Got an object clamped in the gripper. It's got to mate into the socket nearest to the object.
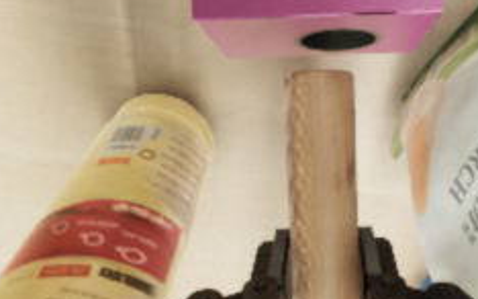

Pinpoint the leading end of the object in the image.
(318, 74)

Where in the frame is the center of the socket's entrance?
(337, 40)

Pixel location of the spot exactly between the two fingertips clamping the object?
(324, 254)

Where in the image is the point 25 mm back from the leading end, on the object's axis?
(320, 140)

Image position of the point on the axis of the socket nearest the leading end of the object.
(339, 73)

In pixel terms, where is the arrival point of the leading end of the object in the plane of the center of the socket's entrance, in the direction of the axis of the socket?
(317, 41)

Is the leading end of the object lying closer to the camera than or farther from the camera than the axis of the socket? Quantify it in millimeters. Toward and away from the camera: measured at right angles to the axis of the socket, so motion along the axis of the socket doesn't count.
Can't tell exactly from this view: probably between 11.0 mm closer and 1.0 mm farther. A closer look or another angle would help.

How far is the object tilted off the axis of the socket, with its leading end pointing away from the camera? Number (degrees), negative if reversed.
-4

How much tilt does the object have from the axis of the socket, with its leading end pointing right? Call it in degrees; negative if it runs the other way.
0
